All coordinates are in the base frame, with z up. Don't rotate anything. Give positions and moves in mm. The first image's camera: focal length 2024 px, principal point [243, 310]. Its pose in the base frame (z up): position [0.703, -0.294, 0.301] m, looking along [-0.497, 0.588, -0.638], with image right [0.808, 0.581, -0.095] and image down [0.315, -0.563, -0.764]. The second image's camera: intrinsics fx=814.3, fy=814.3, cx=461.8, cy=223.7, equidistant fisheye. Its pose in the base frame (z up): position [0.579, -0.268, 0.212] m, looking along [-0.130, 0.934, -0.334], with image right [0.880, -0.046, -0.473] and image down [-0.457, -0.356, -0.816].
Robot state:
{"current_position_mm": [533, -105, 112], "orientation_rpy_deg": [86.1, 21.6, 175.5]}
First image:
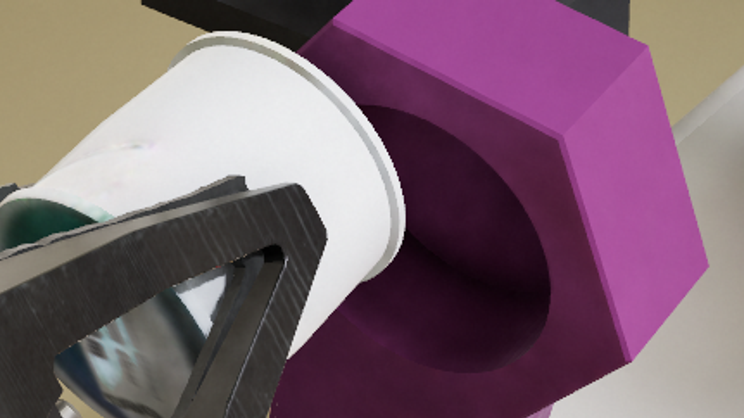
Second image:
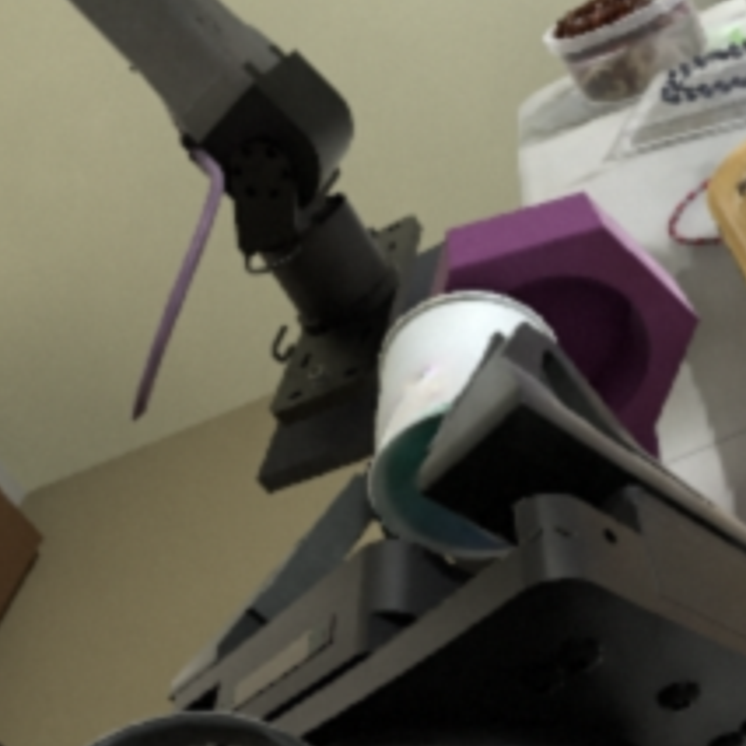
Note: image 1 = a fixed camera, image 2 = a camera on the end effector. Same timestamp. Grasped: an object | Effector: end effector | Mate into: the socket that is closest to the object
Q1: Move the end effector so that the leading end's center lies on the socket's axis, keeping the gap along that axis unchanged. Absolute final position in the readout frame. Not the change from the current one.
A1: [554, -105, 100]

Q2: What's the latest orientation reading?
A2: [86.1, 21.6, 175.5]

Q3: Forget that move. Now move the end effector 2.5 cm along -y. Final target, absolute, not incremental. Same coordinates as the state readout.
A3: [533, -130, 112]
